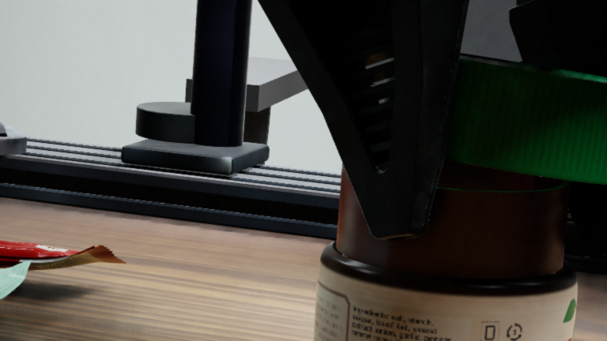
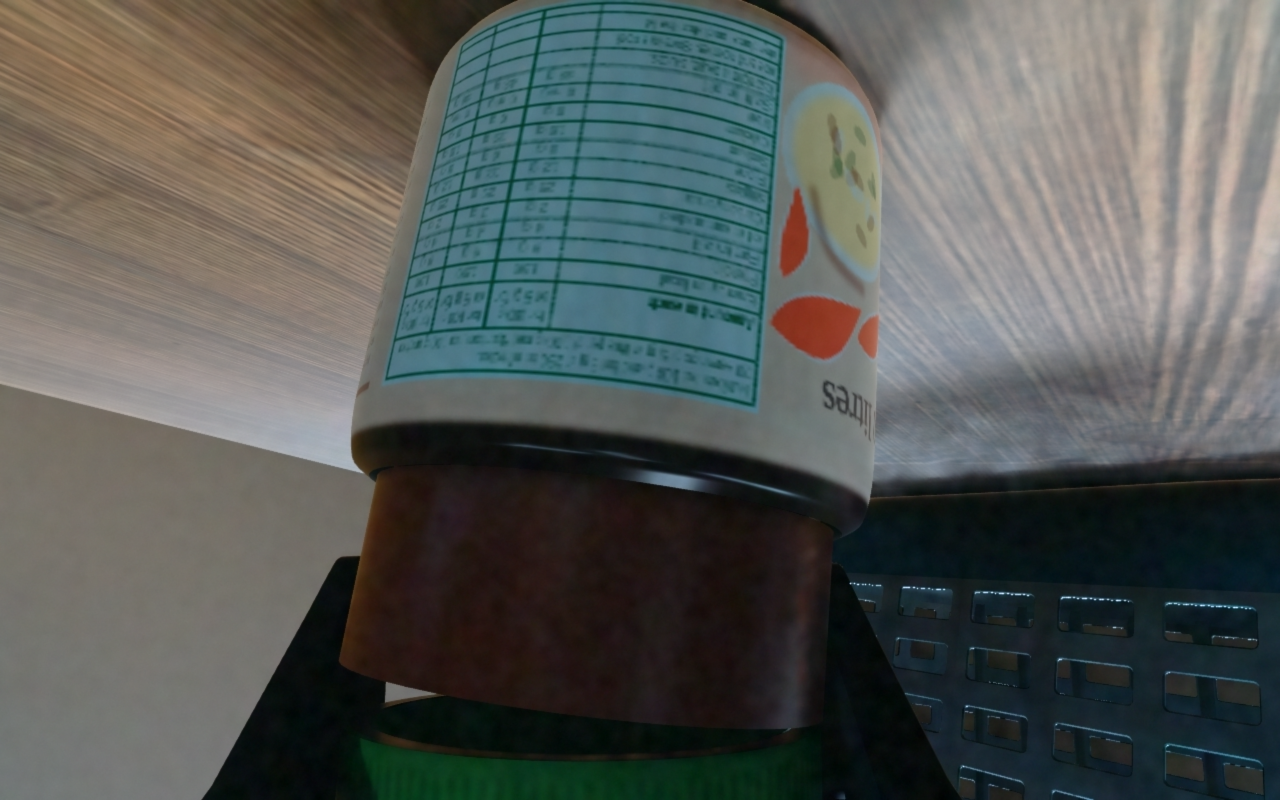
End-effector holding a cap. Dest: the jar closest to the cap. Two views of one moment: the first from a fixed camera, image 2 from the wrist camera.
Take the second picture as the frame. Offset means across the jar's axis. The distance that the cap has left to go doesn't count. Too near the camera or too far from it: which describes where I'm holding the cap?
Too far from it.
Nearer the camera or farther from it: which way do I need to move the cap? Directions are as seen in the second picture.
Nearer the camera.
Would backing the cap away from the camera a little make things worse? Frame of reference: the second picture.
Yes
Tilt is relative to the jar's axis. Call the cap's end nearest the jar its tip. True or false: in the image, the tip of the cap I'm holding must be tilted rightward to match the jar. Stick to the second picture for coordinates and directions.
True
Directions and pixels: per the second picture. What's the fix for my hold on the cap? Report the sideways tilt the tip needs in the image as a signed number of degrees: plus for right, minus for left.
6°
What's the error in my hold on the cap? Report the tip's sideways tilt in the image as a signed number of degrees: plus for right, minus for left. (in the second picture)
-6°
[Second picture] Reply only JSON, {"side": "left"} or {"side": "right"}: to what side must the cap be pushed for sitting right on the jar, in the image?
{"side": "left"}
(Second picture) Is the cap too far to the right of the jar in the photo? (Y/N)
Y
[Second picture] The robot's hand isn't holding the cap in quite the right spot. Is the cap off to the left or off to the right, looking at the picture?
It's off to the right.
